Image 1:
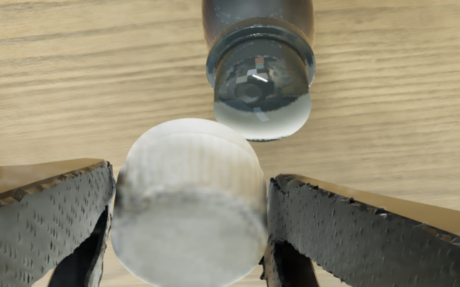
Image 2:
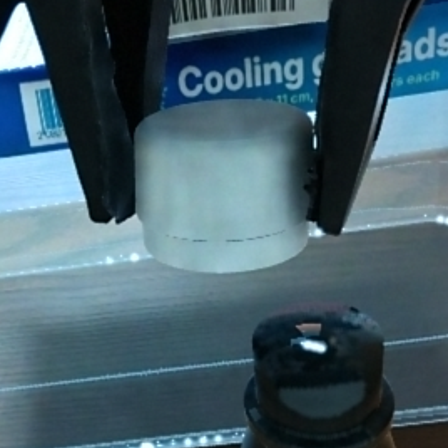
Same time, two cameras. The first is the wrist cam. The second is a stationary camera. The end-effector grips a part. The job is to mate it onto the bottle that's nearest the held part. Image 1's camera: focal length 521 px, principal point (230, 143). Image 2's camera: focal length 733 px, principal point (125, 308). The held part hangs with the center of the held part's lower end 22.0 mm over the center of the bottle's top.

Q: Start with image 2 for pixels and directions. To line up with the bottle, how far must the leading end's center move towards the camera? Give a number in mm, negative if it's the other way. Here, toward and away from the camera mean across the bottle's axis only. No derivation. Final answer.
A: +2

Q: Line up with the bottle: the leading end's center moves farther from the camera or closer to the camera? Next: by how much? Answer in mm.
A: 2 mm closer

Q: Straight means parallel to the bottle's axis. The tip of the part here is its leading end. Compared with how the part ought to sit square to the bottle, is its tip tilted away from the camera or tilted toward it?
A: Toward it

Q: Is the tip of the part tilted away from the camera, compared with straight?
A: No

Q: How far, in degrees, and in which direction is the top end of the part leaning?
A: 3° to the right

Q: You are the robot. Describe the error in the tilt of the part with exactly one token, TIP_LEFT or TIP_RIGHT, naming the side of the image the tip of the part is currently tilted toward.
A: TIP_LEFT
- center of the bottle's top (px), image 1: (262, 108)
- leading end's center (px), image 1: (192, 172)
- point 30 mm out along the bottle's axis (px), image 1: (265, 206)
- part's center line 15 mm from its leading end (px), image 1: (190, 222)
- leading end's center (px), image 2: (224, 238)
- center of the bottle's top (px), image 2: (316, 339)
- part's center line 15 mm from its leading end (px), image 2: (222, 155)
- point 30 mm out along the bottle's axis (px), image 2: (315, 198)
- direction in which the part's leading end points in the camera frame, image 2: [0.09, 0.88, 0.47]
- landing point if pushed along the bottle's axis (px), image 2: (234, 334)
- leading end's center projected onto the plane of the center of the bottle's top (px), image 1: (198, 104)

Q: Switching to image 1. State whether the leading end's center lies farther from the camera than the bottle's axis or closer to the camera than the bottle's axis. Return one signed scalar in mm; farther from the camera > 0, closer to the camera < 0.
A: -1

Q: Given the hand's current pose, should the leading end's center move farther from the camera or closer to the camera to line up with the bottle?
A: farther
